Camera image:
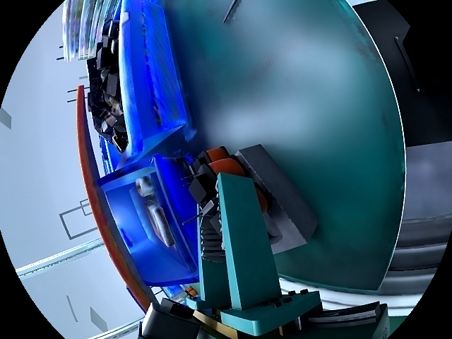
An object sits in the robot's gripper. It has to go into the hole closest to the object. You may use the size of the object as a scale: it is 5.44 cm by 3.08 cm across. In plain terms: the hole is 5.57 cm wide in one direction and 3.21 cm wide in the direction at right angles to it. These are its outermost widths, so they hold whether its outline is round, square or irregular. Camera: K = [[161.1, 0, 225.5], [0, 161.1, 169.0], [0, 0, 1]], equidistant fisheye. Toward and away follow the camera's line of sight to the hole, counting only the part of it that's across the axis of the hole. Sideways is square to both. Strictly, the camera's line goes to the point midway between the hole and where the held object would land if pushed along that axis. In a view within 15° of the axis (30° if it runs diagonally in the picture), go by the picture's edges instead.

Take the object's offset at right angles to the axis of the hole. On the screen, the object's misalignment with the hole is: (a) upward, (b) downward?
(a) upward
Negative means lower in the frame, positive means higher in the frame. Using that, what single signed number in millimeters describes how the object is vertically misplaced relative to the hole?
+28.9 mm
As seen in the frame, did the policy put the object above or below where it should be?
Above
